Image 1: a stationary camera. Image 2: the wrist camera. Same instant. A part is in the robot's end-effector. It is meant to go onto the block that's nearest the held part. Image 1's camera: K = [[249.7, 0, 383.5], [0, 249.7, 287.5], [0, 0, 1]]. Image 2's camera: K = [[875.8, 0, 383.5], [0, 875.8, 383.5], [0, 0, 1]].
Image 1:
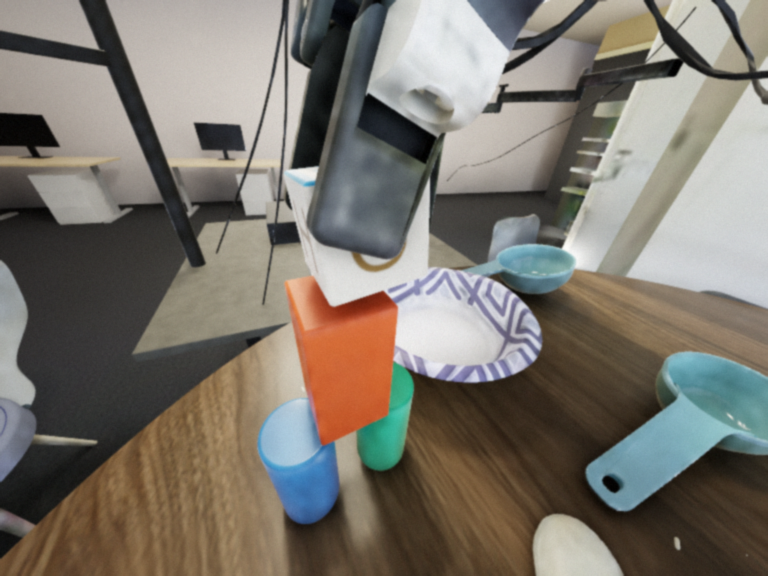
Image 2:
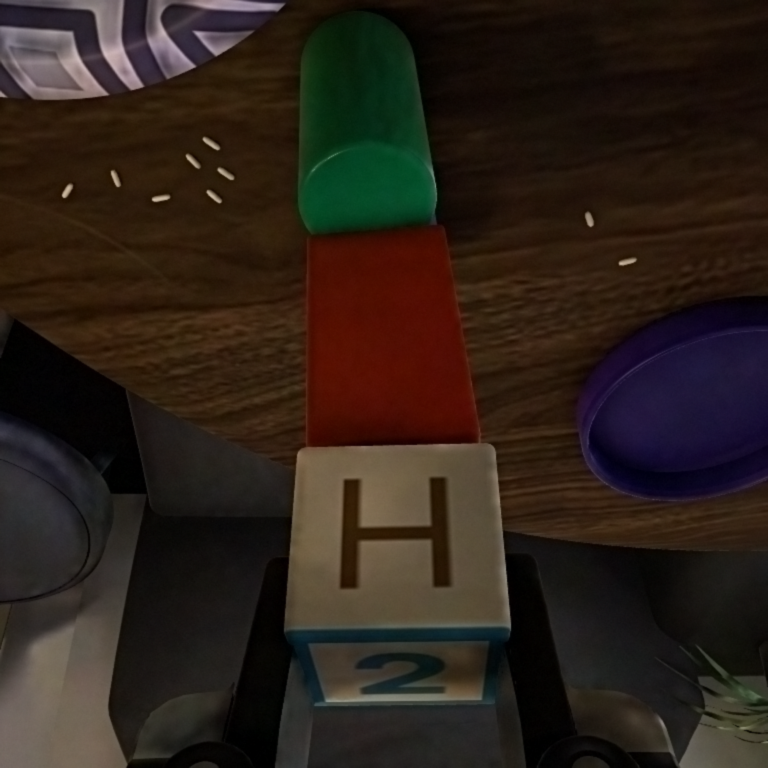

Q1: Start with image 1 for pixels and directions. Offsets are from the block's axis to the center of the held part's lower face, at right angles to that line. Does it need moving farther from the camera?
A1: No.

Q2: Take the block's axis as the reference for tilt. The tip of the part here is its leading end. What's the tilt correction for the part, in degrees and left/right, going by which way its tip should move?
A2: 6° left

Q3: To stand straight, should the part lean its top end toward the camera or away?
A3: toward

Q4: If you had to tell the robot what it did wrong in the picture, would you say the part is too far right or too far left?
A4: I'd say it's too far right.

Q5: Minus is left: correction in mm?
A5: -8.3 mm
